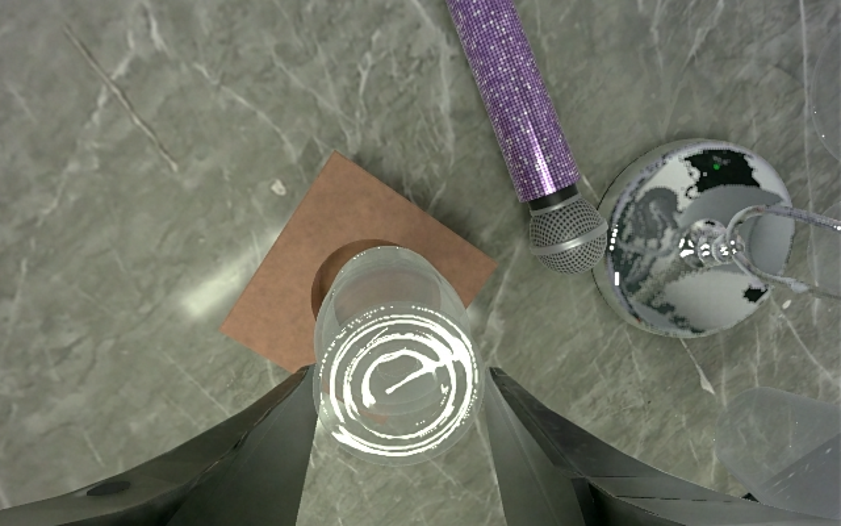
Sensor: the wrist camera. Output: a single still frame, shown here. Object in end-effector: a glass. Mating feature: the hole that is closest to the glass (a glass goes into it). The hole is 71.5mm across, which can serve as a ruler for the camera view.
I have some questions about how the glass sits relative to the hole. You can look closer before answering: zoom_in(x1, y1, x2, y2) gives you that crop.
zoom_in(260, 170, 510, 420)
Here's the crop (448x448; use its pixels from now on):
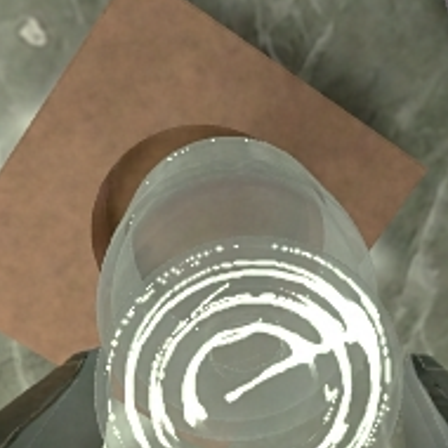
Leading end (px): (229, 238)
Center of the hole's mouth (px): (201, 232)
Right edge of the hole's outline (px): (309, 239)
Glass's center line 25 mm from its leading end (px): (232, 258)
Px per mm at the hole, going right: 3.1
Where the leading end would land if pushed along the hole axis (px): (229, 237)
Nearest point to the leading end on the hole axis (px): (201, 233)

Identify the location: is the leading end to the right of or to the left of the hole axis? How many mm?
Right, 9 mm

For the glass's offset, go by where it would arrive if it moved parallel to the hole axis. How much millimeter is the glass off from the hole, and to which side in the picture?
9 mm to the right

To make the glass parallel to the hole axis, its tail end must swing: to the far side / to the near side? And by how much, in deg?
Far side, 2°

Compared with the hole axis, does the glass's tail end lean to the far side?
No
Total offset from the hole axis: 9 mm
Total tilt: 3°
